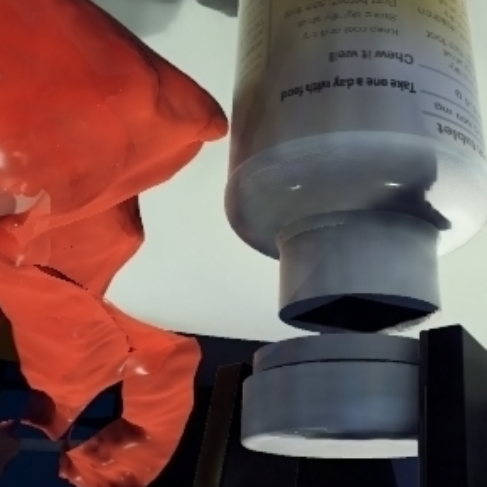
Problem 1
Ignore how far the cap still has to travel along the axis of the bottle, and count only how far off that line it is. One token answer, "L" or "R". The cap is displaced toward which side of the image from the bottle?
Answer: L
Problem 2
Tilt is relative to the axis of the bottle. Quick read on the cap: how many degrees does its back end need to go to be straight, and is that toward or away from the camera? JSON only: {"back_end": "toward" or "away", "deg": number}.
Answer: {"back_end": "away", "deg": 2}
